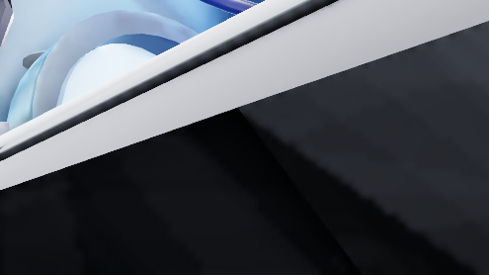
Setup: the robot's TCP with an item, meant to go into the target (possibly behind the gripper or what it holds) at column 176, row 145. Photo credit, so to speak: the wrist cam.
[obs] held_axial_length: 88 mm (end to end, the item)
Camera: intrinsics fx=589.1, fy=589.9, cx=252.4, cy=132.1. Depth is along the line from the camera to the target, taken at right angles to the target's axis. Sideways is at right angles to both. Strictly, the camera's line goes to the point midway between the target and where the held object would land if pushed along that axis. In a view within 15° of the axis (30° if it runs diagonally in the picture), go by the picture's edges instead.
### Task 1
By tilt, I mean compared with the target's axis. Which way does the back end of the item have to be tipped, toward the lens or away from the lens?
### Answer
Toward the lens

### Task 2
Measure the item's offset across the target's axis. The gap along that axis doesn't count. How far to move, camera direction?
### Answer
21 mm away from the camera.

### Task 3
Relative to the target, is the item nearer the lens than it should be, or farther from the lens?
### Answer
Nearer

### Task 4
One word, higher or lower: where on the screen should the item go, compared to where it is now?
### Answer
higher
